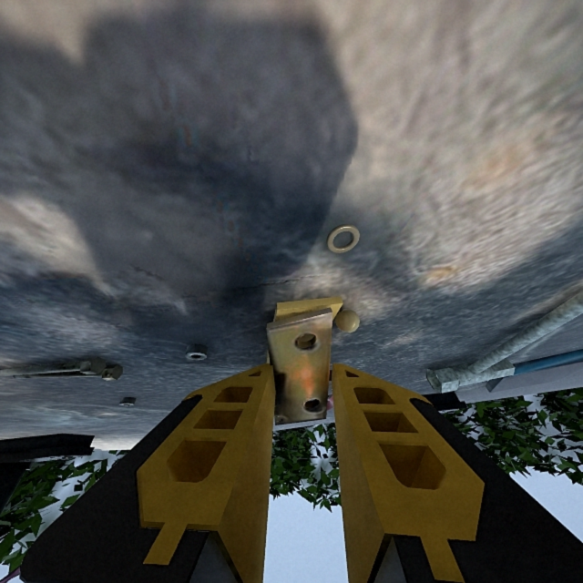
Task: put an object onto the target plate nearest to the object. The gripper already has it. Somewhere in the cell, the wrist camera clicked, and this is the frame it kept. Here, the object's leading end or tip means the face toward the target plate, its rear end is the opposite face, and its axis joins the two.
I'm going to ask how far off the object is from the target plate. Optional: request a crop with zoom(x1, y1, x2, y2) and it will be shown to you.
zoom(200, 250, 400, 450)
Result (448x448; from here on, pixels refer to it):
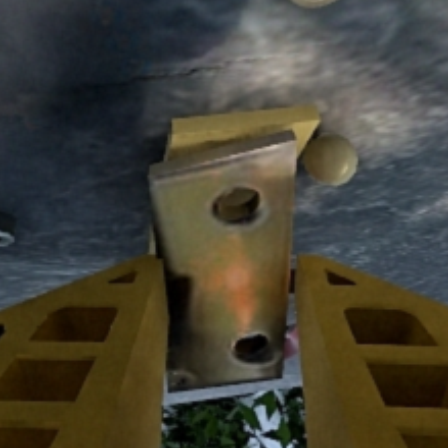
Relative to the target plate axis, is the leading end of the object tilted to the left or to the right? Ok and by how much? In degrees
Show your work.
Leading end at (221, 273)
10 mm back along its center line: (224, 314)
If it were straight, that would be at (227, 325)
The difference has a component of 2.0 px to the left
At about 5.12 px/mm, that's 2.0 / 5.12 = 0.4 mm
Its rear end leans asin(0.4 / 10) = 2° that way, so its leading end points to the right
Final answer: right, 2°
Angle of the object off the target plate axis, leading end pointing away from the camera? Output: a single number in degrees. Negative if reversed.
26
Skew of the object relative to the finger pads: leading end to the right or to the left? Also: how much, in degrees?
Can't tell exactly from this view: somewhere between 14° left and 14° right. A closer look or another angle would help.
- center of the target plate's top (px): (213, 206)
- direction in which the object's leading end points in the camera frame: [-0.02, -0.42, 0.91]
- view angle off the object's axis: 48°
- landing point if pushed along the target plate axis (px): (213, 206)
